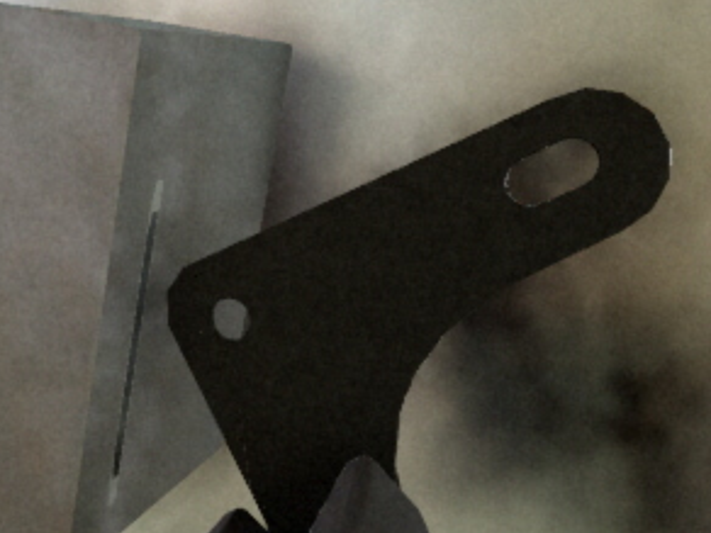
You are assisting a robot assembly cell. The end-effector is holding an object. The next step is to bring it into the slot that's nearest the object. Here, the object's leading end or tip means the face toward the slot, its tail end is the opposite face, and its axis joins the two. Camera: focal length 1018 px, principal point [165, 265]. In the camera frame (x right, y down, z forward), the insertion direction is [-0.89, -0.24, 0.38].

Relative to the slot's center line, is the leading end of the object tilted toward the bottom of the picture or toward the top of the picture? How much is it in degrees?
Up, 7.5 degrees
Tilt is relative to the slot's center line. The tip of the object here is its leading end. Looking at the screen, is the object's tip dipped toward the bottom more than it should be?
No
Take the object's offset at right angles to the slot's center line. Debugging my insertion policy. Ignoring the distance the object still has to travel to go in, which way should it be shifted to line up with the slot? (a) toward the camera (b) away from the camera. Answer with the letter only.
b
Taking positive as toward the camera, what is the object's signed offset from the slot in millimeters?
+6 mm
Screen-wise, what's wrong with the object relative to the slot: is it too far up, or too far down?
It's too far up on the screen.
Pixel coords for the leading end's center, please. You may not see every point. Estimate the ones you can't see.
[167, 291]
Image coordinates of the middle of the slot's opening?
[133, 349]
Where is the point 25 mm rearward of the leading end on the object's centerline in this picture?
[311, 354]
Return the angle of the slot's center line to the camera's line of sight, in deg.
67.0 degrees
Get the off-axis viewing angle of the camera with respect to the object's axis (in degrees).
67.6 degrees
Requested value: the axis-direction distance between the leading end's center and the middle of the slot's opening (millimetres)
5 mm
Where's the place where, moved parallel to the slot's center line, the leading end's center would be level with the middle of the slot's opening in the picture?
[138, 283]
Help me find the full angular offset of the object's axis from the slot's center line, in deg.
7.5 degrees
